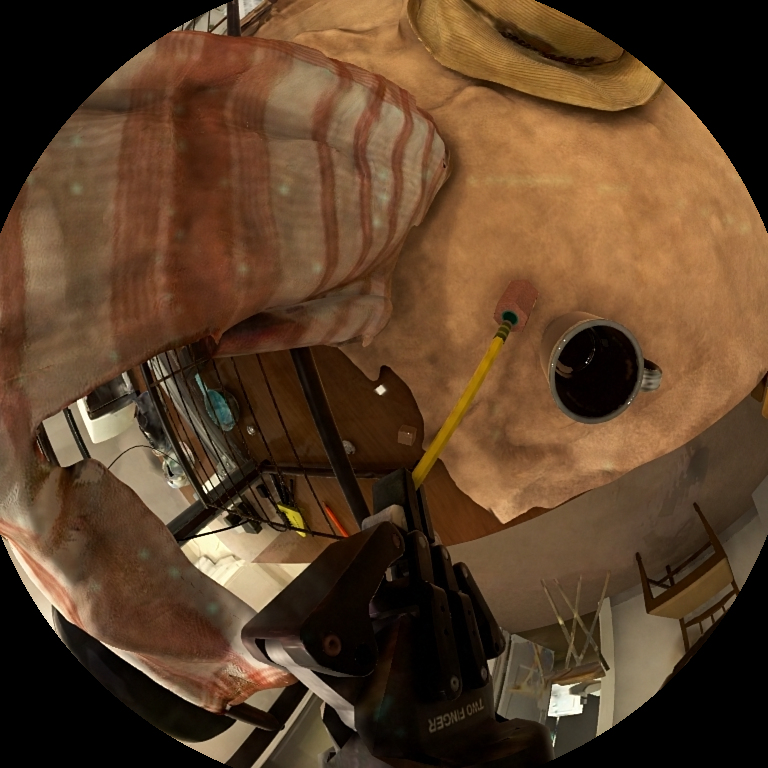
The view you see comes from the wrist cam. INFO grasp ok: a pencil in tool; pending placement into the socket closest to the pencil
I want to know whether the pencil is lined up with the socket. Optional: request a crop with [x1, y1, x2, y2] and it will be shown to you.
[440, 250, 540, 350]
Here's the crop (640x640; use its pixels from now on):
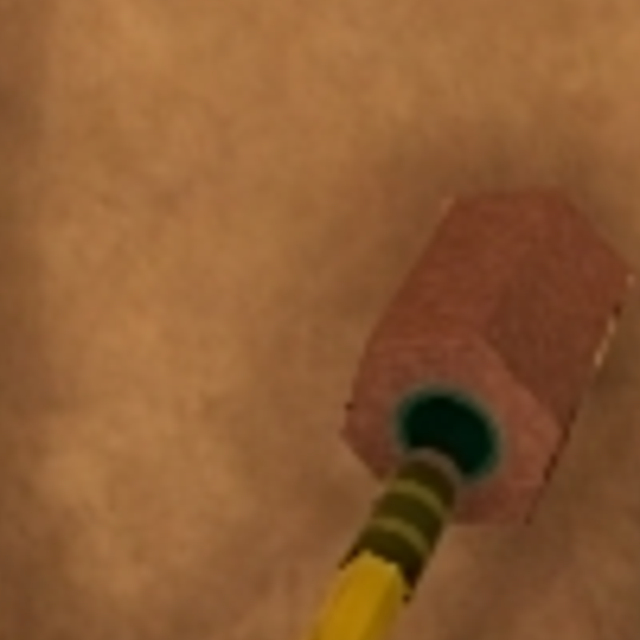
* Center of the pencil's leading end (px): (435, 466)
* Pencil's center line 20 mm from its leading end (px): (368, 594)
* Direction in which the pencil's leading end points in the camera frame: [0.57, -0.76, 0.32]
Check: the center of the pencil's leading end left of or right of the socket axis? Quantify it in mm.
Right, 0.4 mm
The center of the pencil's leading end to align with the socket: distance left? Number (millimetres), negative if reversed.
+0.4
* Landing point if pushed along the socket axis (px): (461, 418)
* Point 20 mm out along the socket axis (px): (391, 538)
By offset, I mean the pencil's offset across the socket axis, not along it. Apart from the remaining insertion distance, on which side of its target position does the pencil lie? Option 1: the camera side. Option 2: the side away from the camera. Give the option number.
1
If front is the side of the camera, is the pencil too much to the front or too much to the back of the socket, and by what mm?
Too much to the front, 3.2 mm.
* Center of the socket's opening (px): (447, 436)
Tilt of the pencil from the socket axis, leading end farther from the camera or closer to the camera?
Closer
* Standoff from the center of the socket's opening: 9.8 mm
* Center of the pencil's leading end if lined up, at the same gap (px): (421, 484)
